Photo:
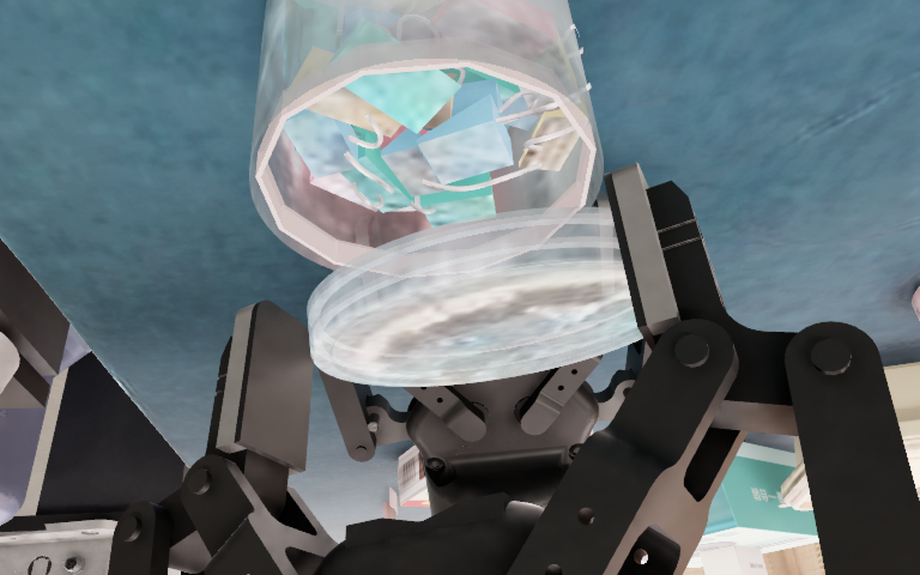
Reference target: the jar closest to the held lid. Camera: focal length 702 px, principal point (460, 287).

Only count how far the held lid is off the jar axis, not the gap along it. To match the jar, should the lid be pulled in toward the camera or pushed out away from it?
Pulled in

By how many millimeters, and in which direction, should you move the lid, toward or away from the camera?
11 mm toward the camera

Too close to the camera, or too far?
Too far.

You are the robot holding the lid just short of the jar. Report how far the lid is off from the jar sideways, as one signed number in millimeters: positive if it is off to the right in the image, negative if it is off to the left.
+16 mm

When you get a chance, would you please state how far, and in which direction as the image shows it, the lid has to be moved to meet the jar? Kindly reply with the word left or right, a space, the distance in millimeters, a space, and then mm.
left 16 mm

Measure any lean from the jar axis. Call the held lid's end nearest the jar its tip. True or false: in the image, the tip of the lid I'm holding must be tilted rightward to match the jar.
True

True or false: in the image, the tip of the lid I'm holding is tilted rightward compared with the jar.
False

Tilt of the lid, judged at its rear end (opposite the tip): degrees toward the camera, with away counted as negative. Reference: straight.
-10°

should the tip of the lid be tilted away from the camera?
yes

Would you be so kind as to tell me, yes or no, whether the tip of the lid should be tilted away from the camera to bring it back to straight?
Yes
